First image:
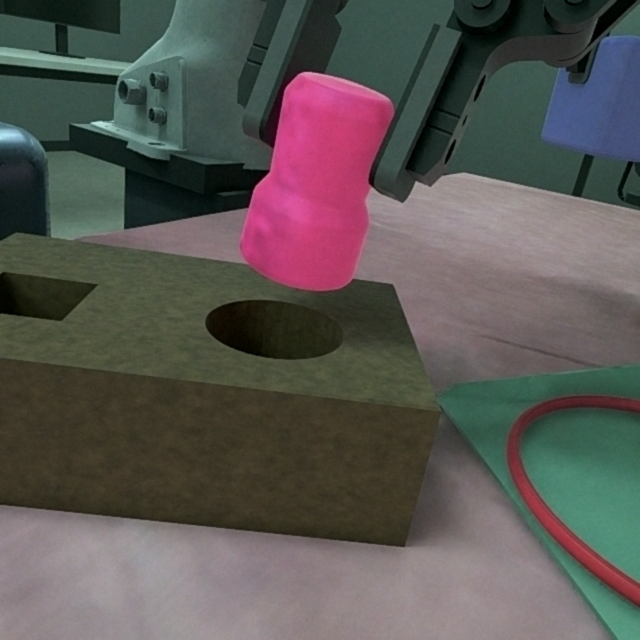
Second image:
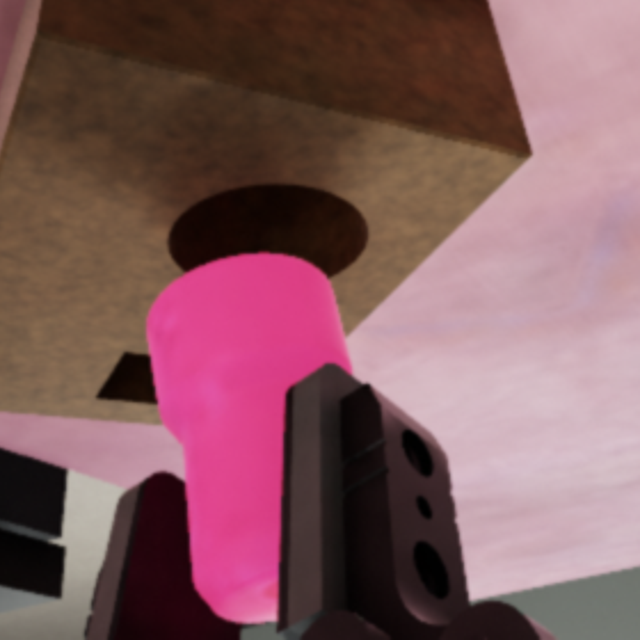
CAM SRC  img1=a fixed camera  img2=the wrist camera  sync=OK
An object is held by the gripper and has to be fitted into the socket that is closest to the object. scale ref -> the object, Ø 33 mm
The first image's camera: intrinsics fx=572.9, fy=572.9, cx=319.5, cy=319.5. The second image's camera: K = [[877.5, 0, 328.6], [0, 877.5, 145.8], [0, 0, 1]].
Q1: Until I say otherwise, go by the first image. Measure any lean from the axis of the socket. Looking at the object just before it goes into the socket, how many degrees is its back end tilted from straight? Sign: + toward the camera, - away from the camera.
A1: +6.2°
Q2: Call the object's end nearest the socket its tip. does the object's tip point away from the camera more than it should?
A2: yes
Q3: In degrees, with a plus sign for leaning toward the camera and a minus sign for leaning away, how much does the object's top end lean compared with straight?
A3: +6.2°
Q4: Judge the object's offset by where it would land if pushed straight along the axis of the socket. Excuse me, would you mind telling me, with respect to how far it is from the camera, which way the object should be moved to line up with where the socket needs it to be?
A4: Nearer the camera
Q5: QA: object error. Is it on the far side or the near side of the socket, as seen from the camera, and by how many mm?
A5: Far side, 7.8 mm
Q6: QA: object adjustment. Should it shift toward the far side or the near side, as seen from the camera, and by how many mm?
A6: Near side, 7.8 mm
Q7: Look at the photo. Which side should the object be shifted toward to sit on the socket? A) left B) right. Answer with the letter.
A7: A
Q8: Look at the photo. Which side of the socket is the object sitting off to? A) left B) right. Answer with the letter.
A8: B
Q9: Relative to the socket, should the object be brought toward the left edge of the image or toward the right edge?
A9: It should be brought toward the left edge.
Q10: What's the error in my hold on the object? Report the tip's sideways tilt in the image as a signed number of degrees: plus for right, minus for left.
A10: -7.4°
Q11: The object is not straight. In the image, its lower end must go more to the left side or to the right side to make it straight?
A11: right
